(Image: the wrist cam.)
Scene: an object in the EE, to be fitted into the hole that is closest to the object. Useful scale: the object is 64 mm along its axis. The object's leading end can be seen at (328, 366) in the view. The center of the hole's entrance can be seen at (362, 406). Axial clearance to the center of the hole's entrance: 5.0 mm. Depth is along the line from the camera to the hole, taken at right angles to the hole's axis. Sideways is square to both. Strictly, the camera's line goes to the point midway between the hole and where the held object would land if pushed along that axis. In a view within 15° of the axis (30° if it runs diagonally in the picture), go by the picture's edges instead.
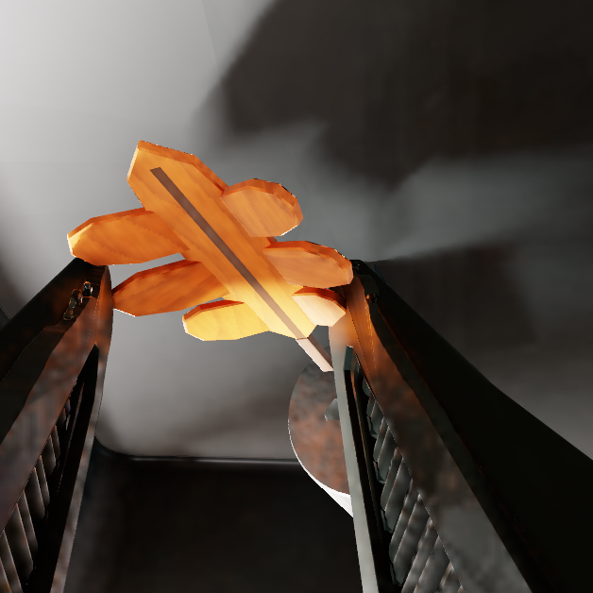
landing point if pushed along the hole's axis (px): (339, 379)

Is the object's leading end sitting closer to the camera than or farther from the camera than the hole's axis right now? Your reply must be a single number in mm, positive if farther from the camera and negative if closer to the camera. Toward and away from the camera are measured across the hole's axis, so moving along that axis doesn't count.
7.0

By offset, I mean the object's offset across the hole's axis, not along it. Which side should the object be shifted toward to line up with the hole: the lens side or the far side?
the lens side

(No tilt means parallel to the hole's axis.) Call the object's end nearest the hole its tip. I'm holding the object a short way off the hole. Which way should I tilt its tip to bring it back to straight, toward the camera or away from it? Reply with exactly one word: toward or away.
toward

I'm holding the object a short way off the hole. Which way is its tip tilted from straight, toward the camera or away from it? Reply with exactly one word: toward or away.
away
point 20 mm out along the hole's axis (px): (315, 349)
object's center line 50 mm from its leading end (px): (196, 212)
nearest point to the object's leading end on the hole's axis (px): (351, 393)

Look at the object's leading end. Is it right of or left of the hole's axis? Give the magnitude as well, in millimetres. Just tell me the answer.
left, 0.1 mm
